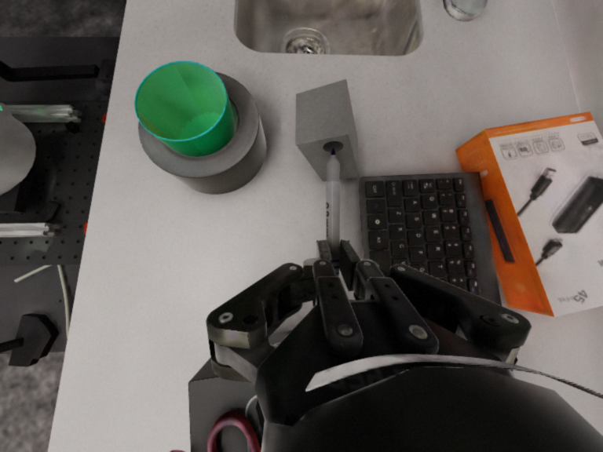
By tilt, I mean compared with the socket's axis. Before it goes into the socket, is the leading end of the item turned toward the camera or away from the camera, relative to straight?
toward
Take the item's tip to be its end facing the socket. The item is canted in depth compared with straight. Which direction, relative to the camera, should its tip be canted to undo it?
Away from the camera
